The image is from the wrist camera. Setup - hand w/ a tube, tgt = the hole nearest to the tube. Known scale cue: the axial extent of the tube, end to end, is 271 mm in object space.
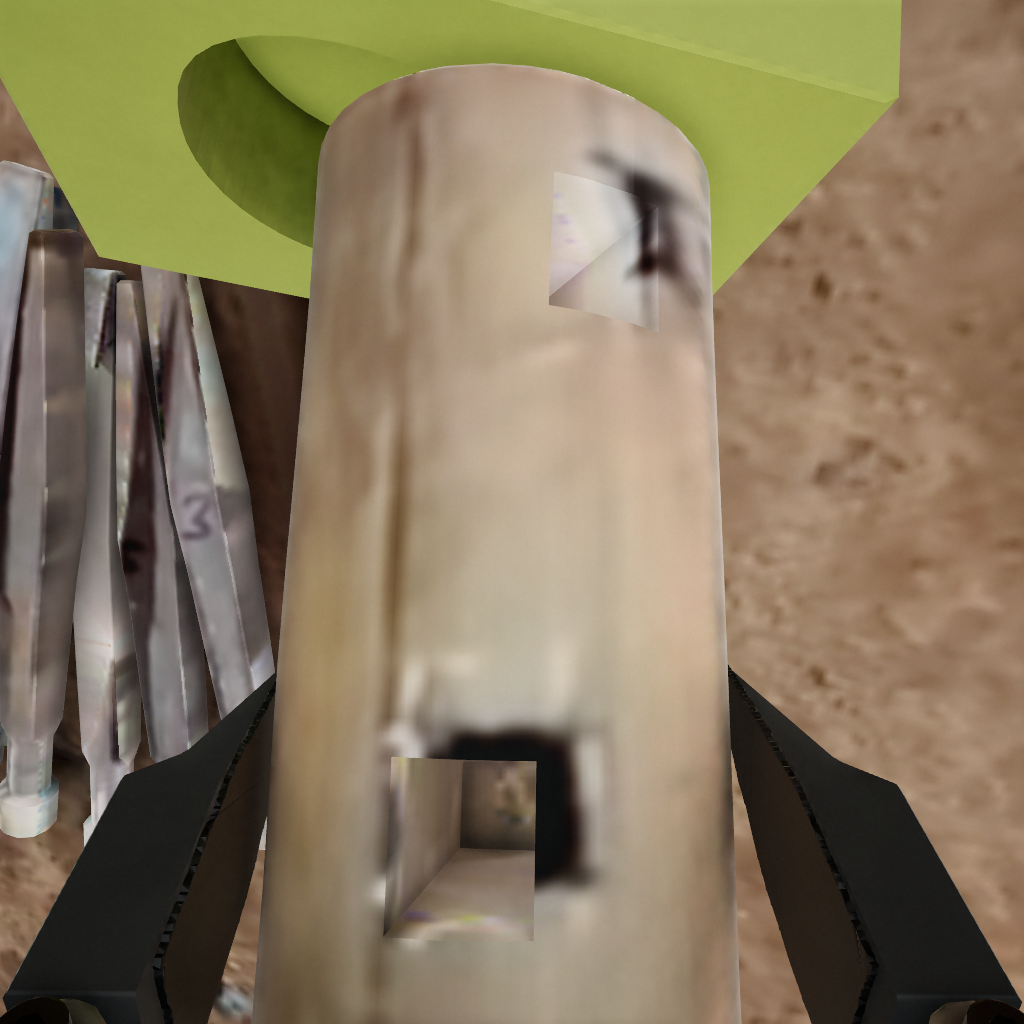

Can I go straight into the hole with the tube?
No. Swing the tube's rear end 6.0 deg left, pivoting on its leading end. Shift the tube 25.9 mm left and 17.3 mm away from the camera. Then guide it straight in.
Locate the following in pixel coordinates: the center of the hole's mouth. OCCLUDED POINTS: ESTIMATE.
[357, 175]
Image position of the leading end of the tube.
[507, 193]
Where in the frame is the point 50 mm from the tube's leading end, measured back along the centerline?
[500, 486]
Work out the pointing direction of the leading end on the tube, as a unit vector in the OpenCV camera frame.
[0.02, -0.98, 0.21]
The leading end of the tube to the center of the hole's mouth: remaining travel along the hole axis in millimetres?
8.1 mm
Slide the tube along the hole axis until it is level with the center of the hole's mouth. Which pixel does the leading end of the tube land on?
[513, 150]
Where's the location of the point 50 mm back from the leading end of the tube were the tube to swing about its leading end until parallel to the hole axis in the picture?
[466, 483]
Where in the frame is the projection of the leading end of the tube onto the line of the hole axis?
[349, 215]
